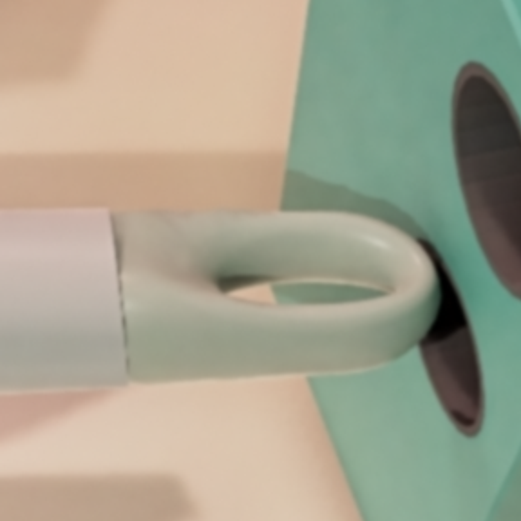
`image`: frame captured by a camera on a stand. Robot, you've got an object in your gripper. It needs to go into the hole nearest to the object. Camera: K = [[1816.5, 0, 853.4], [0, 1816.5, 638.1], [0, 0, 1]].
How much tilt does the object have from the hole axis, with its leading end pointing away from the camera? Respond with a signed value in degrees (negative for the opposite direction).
-5

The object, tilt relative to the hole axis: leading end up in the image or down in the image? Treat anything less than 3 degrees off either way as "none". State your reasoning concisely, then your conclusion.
Leading end at (439, 289)
30 mm back along its center line: (44, 300)
If it were straight, that would be at (62, 374)
The difference has a component of 77.5 px up in the image
At about 13.66 px/mm, that's 77.5 / 13.66 = 5.7 mm
Its tail end leans asin(5.7 / 30) = 11° that way, so its leading end points down in the image
Answer: Down

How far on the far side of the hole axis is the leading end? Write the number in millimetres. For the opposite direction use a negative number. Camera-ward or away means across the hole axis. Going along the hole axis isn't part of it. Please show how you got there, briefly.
Leading end at (439, 289), hole at (444, 339)
Gap along the axis ≈ 0.8 mm
Pushed straight in, it lands at (447, 287)
Its miss has a component of 17.3 px towards the camera
Scale that way ≈ 3.43 px/mm
Offset = 17.3 / 3.43 = 5.0 mm
Answer: -5.0

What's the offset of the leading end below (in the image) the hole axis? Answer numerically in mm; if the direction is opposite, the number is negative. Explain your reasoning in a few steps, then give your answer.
Leading end at (439, 289), hole at (444, 339)
Gap along the axis ≈ 0.8 mm
Pushed straight in, it lands at (447, 287)
Its miss has a component of 50.2 px up in the image
Scale that way ≈ 12.17 px/mm
Offset = 50.2 / 12.17 = 4.1 mm
Answer: -4.1

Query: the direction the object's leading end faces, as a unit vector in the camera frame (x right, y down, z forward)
[0.92, -0.10, 0.39]

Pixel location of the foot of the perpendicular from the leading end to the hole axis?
(436, 341)
